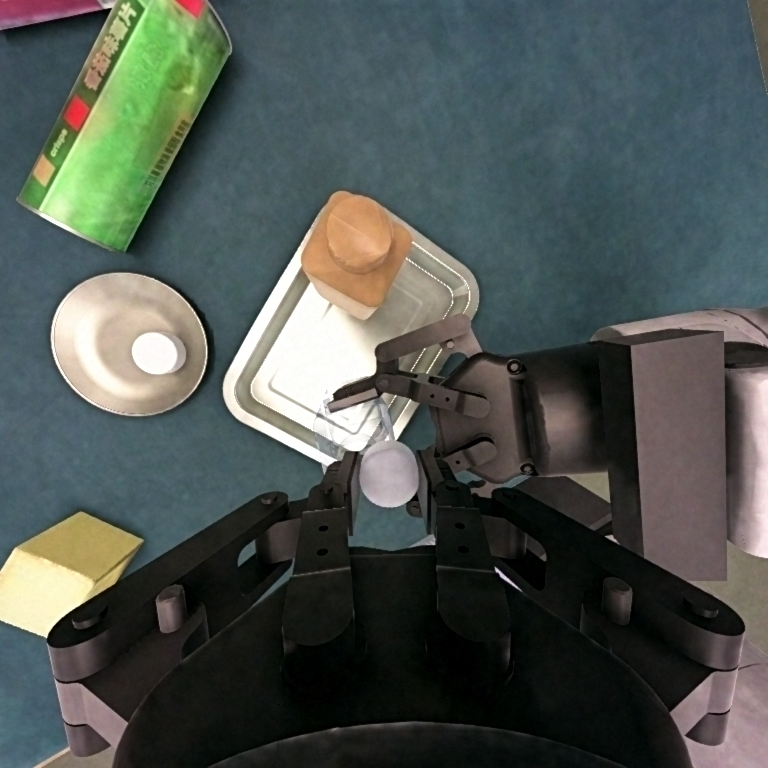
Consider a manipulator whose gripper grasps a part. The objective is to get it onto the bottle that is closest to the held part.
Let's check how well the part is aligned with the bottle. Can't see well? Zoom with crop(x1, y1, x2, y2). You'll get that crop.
crop(310, 370, 500, 560)
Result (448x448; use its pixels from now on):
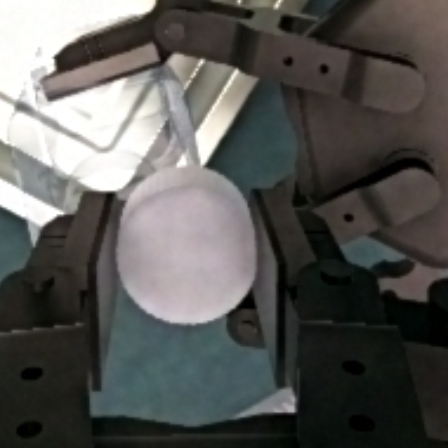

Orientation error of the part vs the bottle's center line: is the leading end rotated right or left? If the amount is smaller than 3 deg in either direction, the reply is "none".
Right

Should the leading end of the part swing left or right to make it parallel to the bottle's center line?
Left

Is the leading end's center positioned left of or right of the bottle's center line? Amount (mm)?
Right, 14.7 mm

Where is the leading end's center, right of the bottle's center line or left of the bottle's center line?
Right
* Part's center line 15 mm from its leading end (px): (187, 256)
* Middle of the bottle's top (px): (113, 191)
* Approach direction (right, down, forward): [-0.12, -0.14, 0.98]
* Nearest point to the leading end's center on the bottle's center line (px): (117, 229)
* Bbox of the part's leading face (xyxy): [119, 164, 252, 293]

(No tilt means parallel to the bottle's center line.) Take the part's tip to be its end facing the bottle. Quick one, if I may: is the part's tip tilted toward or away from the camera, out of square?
Away

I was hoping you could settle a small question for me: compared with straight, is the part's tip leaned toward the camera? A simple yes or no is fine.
No
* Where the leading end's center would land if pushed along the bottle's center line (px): (173, 192)
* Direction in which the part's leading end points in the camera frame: [0.00, -0.09, 1.00]
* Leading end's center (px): (186, 229)

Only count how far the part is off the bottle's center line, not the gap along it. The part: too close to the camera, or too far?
Too far

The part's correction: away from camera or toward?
Toward the camera.
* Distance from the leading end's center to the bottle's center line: 15.1 mm
